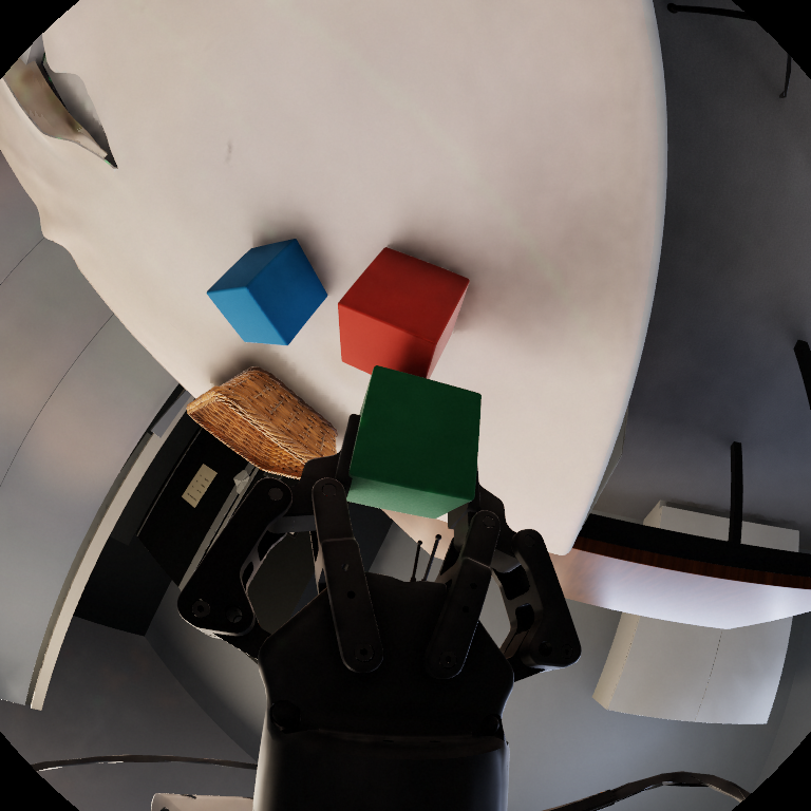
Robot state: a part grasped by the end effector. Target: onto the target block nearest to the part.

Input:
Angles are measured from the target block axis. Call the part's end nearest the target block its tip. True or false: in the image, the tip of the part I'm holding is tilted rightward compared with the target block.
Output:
False
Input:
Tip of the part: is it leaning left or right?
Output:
Left.
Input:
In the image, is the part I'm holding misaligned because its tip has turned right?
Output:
No
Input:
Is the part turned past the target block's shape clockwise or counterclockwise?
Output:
clockwise
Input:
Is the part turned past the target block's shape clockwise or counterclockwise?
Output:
clockwise
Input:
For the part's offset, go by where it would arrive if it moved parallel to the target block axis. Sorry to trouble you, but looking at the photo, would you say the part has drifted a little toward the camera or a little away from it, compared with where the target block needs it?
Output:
away
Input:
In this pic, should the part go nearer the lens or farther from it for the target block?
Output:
Nearer
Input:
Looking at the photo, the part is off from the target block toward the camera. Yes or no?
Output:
No
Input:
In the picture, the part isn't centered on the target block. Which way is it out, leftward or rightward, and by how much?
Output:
Rightward, 26.6 mm
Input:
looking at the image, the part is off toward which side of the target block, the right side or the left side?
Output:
the right side
